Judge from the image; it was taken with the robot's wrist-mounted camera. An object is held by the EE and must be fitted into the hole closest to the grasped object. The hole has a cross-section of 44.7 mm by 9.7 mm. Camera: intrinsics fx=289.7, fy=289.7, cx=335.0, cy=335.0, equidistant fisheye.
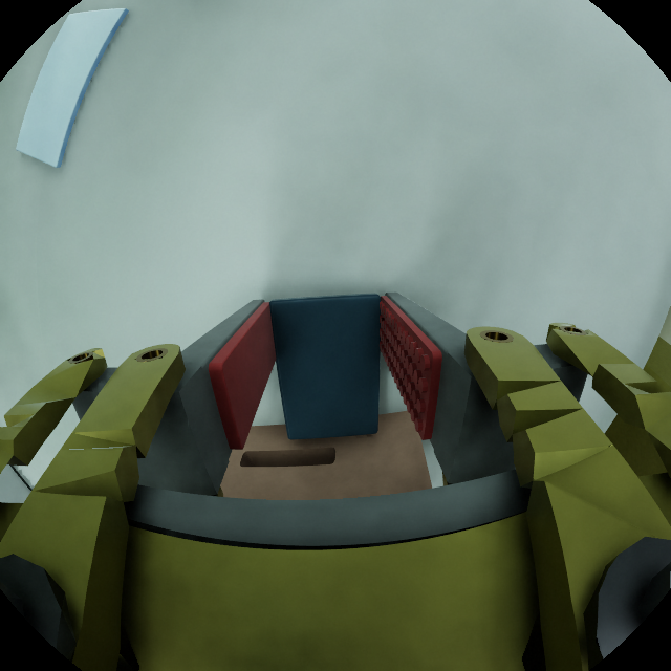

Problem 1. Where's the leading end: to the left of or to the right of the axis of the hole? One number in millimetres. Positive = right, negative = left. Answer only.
+23.3
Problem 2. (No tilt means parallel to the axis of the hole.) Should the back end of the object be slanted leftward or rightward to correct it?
It should be slanted leftward.
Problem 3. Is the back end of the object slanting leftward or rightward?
It slants rightward.
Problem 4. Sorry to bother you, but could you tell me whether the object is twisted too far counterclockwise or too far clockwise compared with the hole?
Counterclockwise
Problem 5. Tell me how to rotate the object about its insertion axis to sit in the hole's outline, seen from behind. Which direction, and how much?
Clockwise, 7 degrees
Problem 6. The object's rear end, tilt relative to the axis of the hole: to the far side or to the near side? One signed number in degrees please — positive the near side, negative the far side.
-4
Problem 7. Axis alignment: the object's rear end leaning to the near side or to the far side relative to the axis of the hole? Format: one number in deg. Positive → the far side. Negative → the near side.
+4
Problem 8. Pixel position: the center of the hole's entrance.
(286, 458)
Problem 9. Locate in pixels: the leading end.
(333, 435)
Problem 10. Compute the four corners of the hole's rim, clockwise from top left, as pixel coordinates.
(244, 451), (335, 446), (335, 463), (238, 466)
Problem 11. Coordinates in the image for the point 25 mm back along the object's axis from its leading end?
(329, 387)
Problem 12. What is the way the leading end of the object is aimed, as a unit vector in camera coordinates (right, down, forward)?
[0.05, 0.94, 0.34]
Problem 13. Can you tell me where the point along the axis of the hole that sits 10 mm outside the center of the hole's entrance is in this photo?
(279, 443)
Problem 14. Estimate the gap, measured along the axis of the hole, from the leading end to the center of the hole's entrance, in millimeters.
3.2
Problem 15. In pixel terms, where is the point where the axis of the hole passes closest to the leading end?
(283, 453)
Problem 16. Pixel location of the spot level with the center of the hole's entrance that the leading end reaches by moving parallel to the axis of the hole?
(334, 439)
